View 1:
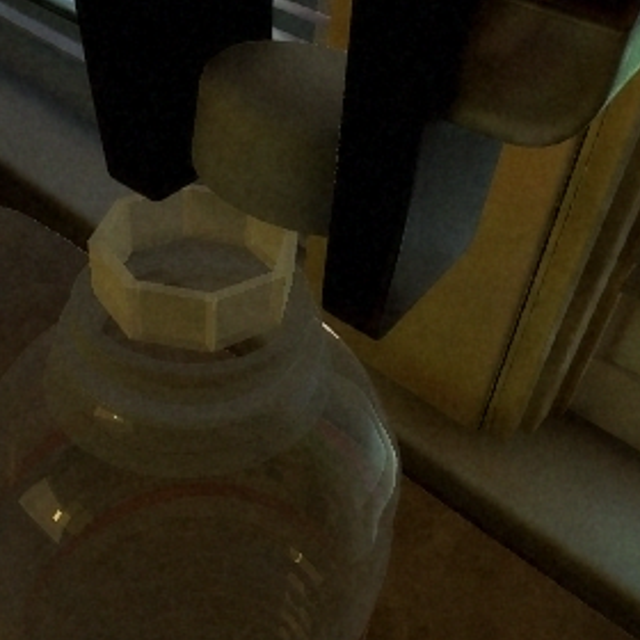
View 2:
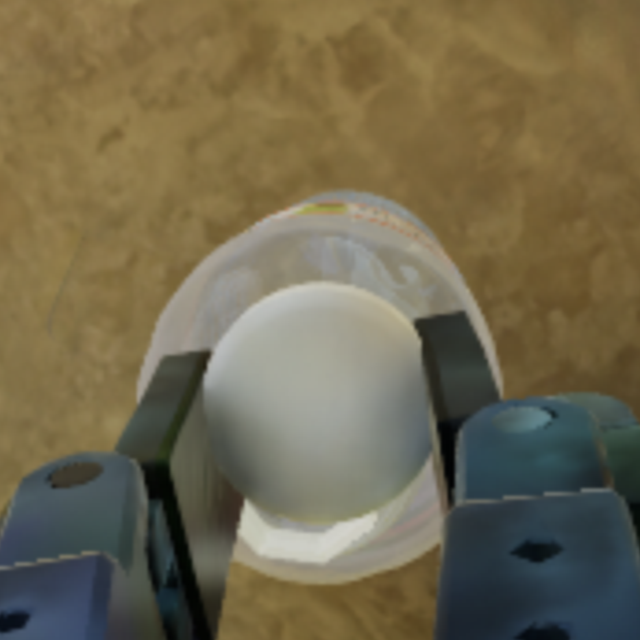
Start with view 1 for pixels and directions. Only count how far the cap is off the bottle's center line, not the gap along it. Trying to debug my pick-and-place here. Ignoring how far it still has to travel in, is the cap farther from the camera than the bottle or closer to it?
Farther
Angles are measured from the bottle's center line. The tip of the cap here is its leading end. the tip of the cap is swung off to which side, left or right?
left
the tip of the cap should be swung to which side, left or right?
right
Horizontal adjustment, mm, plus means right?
-12.6 mm
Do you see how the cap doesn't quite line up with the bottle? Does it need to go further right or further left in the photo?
It needs to go further left.
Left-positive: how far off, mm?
-12.6 mm
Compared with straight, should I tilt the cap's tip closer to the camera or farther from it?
Farther from the camera.
